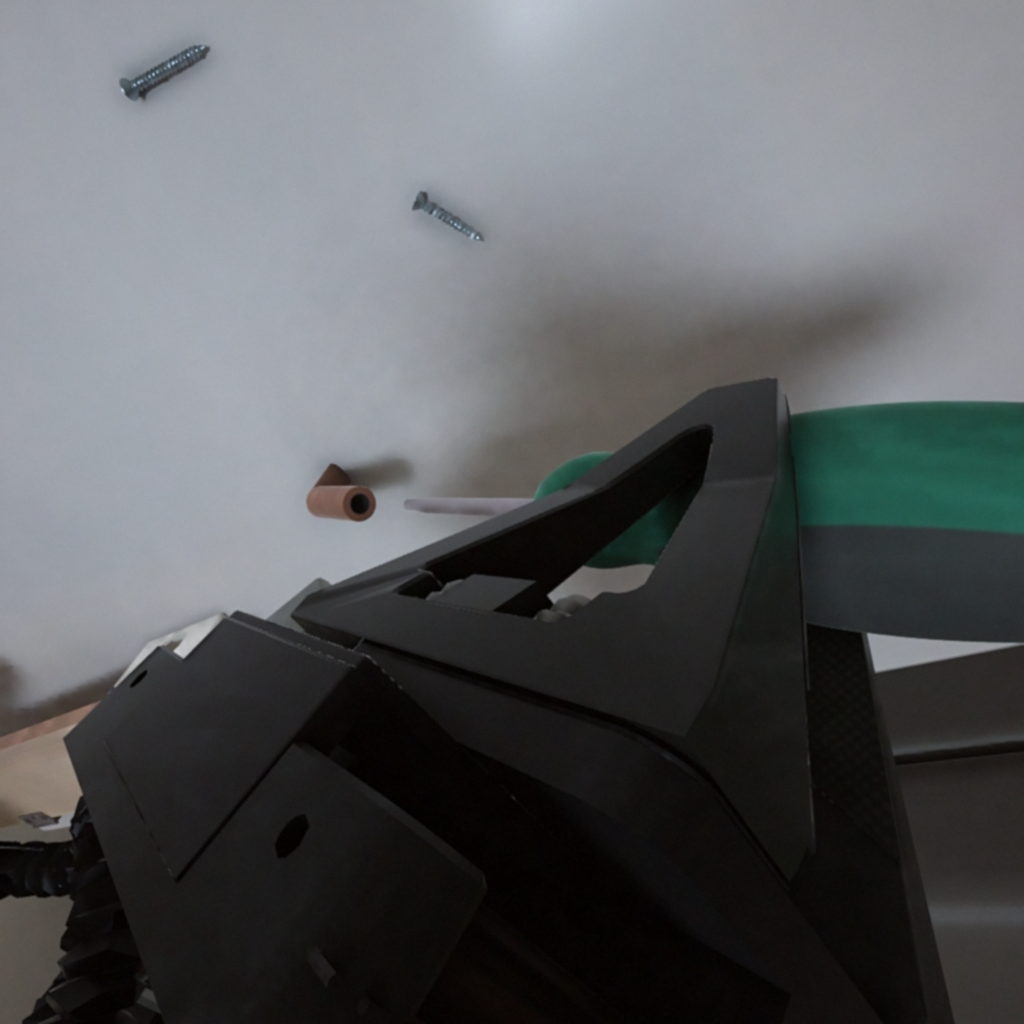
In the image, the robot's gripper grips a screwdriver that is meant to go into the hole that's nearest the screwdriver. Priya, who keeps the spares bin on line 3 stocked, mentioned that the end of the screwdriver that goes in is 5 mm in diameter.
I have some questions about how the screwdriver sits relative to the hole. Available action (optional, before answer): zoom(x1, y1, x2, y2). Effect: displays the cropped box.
zoom(260, 430, 450, 620)
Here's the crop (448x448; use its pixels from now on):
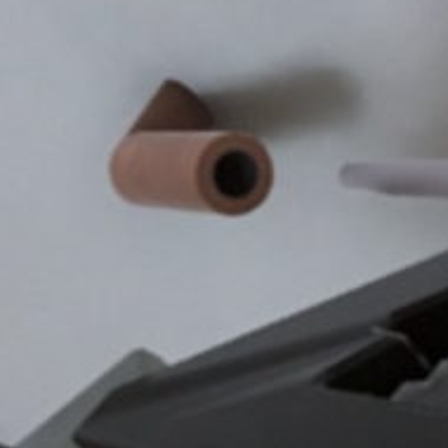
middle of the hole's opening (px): (235, 174)
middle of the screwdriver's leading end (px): (340, 176)
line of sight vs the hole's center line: 24.6 degrees
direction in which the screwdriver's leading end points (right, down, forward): [-0.63, -0.02, 0.78]
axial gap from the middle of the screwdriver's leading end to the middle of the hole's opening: 43.4 mm
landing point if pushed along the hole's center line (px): (214, 169)
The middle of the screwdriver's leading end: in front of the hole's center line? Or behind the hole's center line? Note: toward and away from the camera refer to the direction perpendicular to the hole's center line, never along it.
in front
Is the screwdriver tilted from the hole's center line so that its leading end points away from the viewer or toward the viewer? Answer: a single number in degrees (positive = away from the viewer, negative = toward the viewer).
-0.4
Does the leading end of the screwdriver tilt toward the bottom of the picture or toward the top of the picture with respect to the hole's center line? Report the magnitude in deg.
0.8 degrees down
